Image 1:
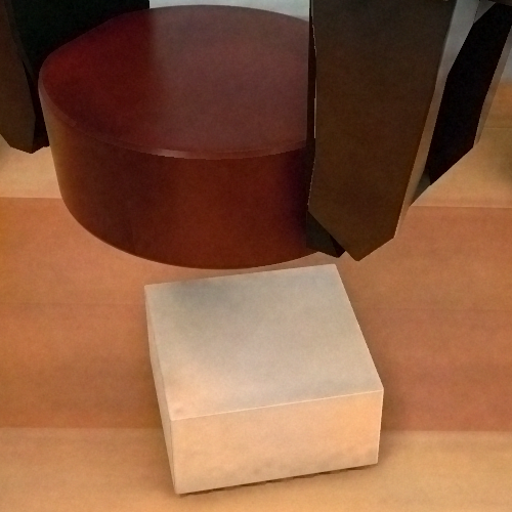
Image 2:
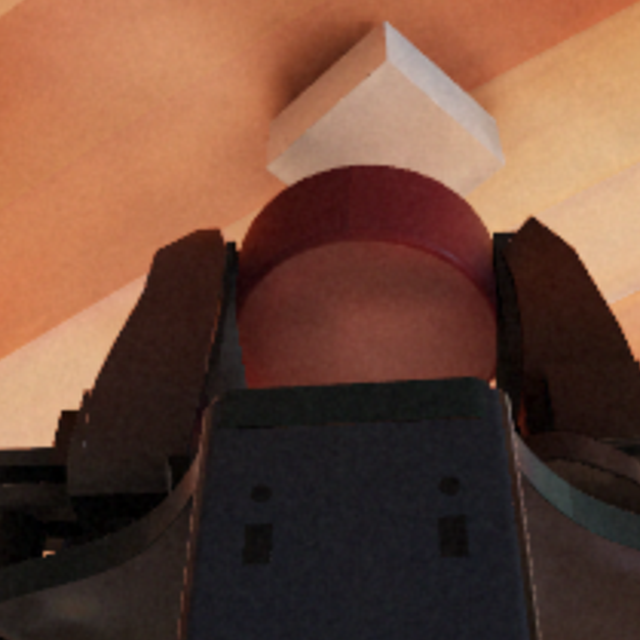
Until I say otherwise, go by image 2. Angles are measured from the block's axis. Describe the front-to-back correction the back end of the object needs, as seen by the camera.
Leaning away from the camera

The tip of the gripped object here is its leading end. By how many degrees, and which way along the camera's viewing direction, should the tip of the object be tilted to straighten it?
2° toward the camera

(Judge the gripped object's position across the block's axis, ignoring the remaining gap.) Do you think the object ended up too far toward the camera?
No

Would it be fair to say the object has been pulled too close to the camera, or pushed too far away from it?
pushed

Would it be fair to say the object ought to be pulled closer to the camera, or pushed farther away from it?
pulled

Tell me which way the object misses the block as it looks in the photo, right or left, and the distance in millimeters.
Left, 3.8 millimeters
